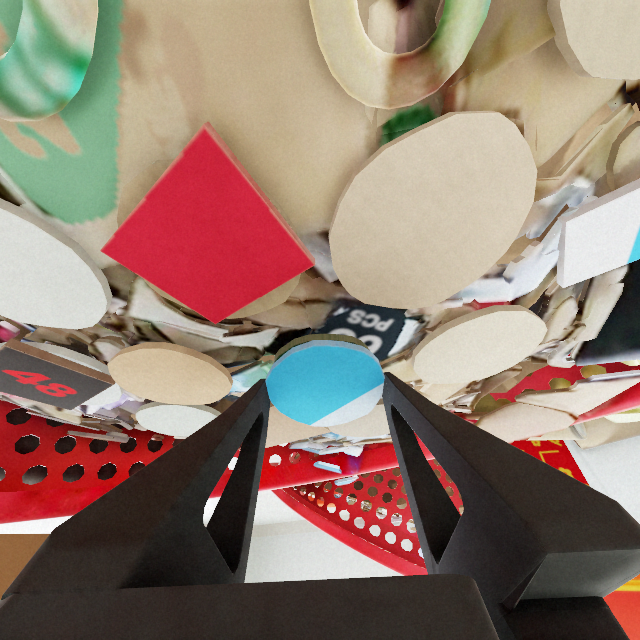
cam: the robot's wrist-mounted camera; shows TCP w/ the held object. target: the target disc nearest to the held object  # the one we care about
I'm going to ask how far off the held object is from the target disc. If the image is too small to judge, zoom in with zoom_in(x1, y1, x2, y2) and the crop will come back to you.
zoom_in(240, 270, 450, 480)
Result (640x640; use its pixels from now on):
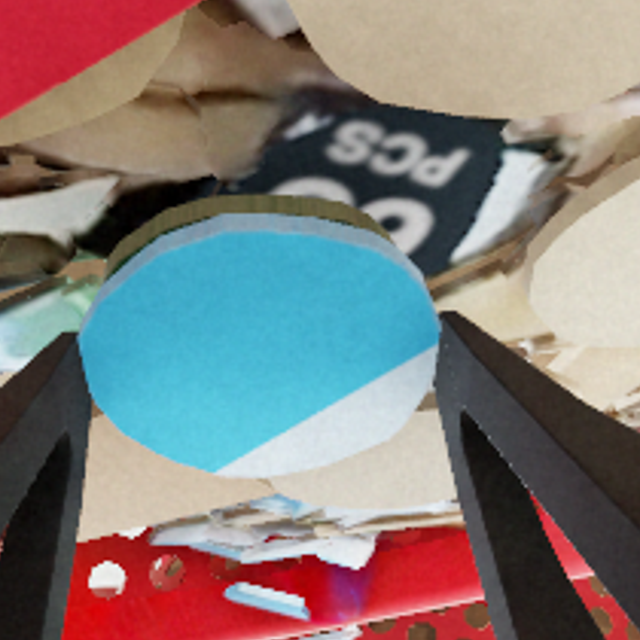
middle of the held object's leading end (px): [260, 349]
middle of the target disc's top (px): [256, 308]
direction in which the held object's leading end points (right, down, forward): [-0.03, -0.52, 0.85]
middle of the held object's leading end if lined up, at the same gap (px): [259, 352]
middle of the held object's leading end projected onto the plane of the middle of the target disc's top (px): [257, 306]

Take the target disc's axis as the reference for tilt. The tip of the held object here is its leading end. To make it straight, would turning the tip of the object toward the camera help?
Yes

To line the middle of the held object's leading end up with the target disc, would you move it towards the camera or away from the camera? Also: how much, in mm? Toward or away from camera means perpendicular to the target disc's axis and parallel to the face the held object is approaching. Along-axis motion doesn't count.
away, 0.7 mm

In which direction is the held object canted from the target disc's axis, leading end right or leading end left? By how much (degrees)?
0°

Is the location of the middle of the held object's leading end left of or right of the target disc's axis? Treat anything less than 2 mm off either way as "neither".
neither
